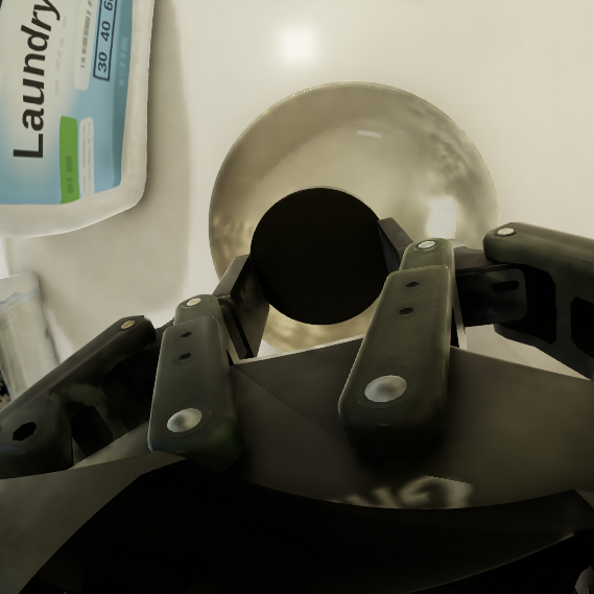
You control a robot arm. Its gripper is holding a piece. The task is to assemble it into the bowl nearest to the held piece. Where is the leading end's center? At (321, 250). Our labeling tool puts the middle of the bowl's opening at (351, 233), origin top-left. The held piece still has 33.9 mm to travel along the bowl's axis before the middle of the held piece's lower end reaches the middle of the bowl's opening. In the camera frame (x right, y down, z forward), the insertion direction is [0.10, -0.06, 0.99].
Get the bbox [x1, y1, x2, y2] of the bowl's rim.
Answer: [214, 87, 496, 368]

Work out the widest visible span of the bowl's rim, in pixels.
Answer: 285 px

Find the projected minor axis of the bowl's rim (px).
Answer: 279 px

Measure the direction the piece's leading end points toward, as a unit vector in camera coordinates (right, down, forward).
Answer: [-0.01, -0.11, 0.99]

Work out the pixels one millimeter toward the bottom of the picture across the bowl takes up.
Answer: 2.2

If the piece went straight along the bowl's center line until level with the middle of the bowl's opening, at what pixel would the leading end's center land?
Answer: (333, 237)

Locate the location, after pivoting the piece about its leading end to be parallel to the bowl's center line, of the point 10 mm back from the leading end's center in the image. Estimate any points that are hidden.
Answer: (317, 255)

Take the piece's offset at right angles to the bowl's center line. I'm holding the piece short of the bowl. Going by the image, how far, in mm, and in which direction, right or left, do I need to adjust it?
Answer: 8 mm, right

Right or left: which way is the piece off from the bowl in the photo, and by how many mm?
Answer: Left, 8 mm

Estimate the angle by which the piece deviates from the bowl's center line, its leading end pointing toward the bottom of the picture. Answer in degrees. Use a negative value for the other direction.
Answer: -2.6

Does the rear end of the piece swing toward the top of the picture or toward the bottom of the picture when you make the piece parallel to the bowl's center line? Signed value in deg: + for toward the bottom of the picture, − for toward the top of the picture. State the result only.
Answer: -2.6

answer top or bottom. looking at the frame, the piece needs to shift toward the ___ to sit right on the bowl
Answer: top

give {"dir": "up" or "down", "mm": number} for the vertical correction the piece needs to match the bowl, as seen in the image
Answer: {"dir": "up", "mm": 2}

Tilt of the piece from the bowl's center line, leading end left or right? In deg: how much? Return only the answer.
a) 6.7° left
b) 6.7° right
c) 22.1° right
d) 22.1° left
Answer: a

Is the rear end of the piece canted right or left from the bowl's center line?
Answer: right
